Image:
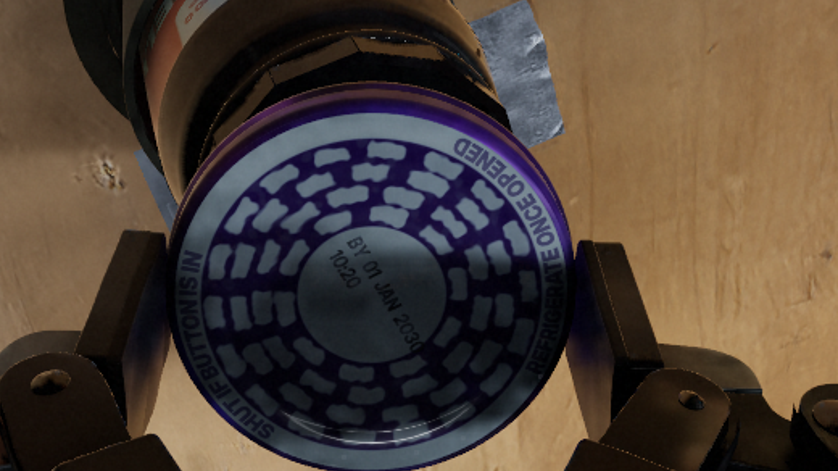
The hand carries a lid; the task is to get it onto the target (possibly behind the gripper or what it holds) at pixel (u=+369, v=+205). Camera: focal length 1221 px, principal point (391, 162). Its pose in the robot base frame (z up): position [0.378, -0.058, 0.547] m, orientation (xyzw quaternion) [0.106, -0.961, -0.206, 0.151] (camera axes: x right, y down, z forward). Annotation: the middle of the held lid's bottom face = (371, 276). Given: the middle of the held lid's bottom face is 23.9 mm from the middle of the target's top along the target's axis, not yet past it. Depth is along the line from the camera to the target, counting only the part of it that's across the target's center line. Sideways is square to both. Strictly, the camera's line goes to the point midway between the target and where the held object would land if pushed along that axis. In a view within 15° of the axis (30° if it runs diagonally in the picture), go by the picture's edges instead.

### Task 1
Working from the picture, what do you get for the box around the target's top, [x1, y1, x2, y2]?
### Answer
[206, 52, 525, 342]
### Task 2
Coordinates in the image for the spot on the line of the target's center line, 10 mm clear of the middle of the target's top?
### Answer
(382, 231)
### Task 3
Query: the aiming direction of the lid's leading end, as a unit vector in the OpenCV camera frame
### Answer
[-0.03, -0.33, 0.94]
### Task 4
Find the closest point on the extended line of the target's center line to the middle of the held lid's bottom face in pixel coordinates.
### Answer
(402, 271)
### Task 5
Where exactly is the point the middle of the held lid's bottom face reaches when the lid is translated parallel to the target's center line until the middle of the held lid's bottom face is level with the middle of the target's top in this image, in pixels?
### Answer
(340, 209)
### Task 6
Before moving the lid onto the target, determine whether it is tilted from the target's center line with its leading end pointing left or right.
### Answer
Right
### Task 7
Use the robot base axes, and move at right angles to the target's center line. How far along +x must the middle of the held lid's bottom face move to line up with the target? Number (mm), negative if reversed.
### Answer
-5.2
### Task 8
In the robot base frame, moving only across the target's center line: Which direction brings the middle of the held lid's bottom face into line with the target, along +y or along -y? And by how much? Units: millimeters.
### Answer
-y, 1.6 mm
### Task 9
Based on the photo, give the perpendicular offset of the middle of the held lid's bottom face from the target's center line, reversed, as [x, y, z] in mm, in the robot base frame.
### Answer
[-5.2, -1.6, 0.0]
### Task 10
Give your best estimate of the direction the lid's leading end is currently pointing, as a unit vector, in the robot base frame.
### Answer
[-0.24, 0.06, -0.97]
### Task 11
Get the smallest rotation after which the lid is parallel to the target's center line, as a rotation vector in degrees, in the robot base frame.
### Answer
[-3, -14, 0]
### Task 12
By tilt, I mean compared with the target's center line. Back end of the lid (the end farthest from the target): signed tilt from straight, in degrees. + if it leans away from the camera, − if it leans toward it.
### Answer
-11°
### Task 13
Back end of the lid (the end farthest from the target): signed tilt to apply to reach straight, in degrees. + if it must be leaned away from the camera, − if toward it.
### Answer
11°
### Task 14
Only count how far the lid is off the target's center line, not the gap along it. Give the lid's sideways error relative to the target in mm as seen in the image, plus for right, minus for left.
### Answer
-5.1 mm
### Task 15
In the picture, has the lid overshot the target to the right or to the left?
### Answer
It has overshot to the left.
